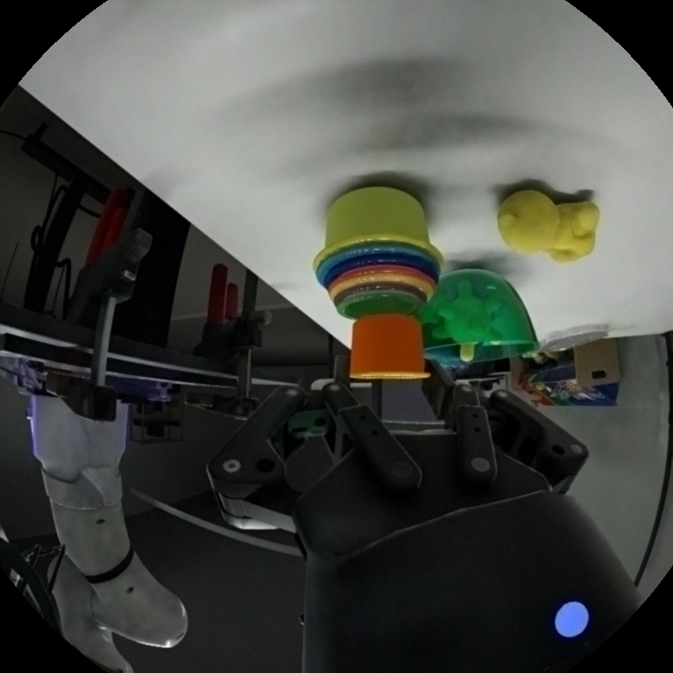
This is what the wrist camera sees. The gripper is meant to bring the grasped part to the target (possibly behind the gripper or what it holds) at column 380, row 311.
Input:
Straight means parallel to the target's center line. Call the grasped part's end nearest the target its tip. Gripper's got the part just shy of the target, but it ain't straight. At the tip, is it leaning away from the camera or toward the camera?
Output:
Toward
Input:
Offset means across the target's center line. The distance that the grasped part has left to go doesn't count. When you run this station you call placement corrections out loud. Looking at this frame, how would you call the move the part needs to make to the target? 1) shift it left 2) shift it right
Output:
1
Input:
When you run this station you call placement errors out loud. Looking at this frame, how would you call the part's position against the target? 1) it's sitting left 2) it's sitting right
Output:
2
